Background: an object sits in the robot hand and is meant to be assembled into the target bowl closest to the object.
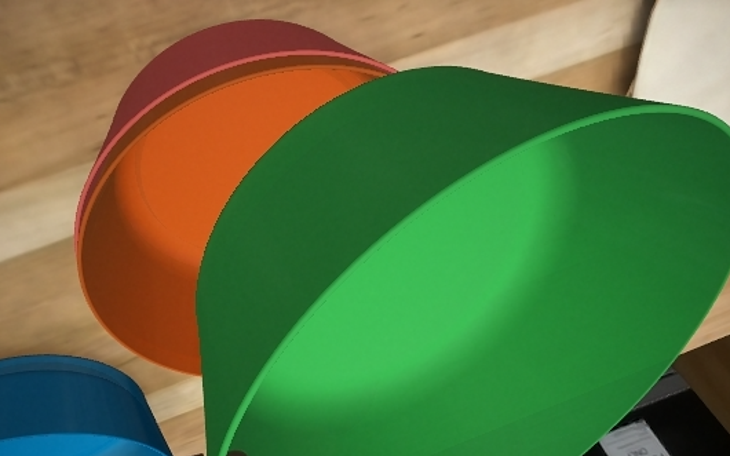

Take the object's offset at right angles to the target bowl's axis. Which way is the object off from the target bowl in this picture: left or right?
right
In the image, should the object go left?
Yes
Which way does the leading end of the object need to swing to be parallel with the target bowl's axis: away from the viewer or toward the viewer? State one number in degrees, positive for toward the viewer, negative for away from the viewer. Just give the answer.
1
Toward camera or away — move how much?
16.4 mm away from the camera.
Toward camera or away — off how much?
16.4 mm toward the camera.
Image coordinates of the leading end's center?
[386, 256]
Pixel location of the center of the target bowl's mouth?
[295, 253]
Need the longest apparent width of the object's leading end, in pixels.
400 px
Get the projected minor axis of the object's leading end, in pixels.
263 px
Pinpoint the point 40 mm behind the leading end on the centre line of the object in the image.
[485, 370]
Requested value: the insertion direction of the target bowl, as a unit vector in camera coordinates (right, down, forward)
[-0.32, -0.69, 0.65]
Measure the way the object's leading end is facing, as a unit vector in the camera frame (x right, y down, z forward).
[-0.47, -0.60, 0.65]
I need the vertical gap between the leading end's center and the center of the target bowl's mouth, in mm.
29.8 mm
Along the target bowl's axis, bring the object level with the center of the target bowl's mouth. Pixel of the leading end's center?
[347, 185]
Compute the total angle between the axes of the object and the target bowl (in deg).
10 degrees
